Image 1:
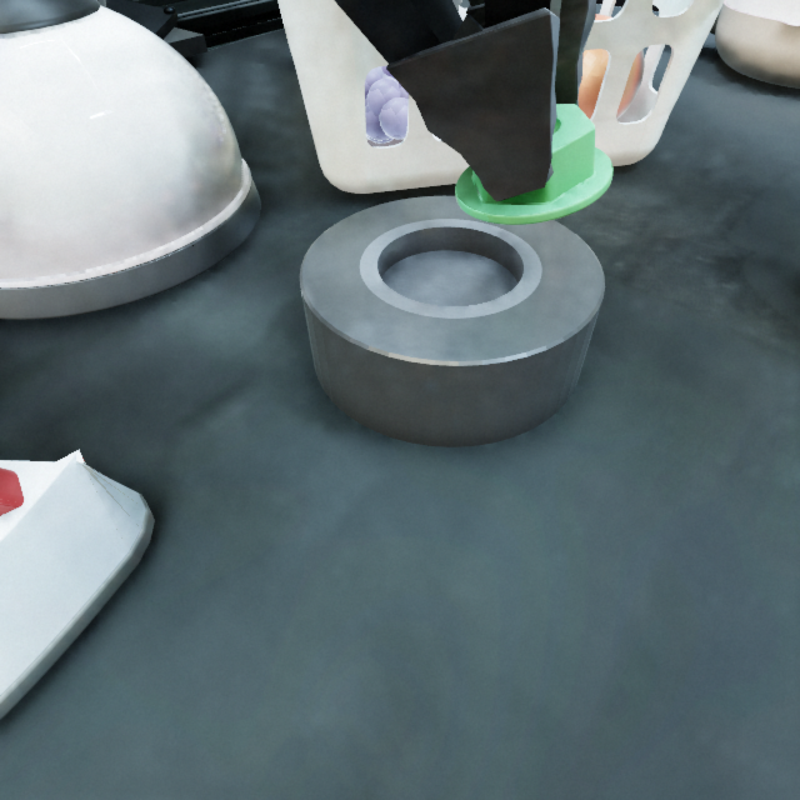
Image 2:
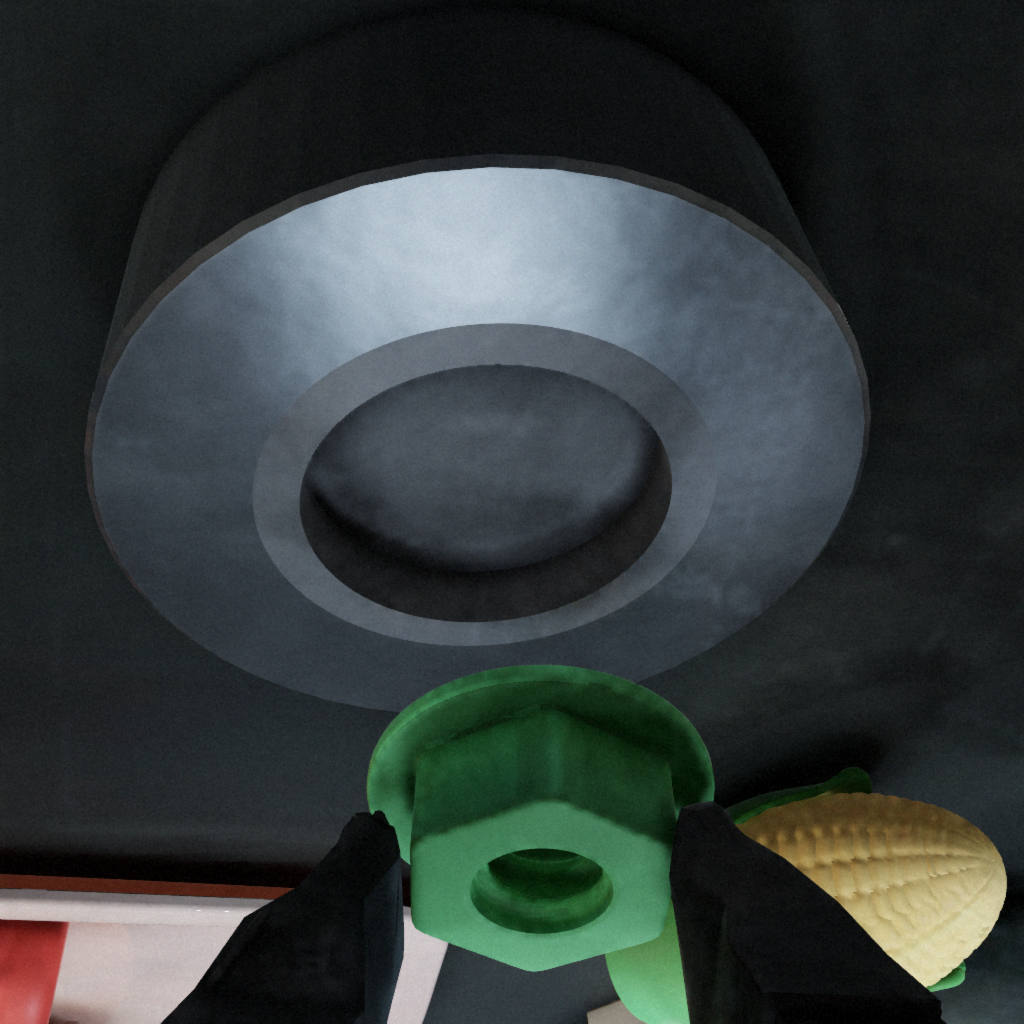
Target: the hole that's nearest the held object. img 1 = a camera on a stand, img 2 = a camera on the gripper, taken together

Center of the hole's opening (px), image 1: (450, 262)
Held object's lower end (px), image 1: (531, 184)
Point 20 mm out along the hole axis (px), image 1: (454, 188)
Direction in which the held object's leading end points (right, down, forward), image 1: [0.22, 0.66, 0.71]
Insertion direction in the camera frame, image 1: [0.02, 0.69, 0.72]
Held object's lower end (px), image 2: (539, 784)
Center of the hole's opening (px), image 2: (488, 509)
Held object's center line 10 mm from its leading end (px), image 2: (541, 869)
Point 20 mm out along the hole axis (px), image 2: (504, 670)
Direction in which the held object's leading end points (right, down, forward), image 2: [0.01, -0.60, 0.80]
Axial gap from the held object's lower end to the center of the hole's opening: 22.1 mm
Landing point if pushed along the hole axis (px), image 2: (519, 609)
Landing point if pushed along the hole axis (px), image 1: (517, 269)

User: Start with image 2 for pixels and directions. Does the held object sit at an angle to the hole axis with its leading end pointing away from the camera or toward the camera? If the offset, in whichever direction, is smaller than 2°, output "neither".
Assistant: Away

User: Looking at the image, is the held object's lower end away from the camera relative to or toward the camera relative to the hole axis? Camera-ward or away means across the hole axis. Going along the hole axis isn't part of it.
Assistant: Away

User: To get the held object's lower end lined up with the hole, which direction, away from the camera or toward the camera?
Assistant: Toward

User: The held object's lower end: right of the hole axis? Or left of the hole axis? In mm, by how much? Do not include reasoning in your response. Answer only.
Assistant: Right, 2.2 mm

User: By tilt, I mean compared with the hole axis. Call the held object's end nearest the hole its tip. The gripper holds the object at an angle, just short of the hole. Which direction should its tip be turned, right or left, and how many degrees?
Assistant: Left, 5 degrees

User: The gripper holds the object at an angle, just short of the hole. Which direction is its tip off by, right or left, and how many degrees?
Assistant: Right, 5 degrees
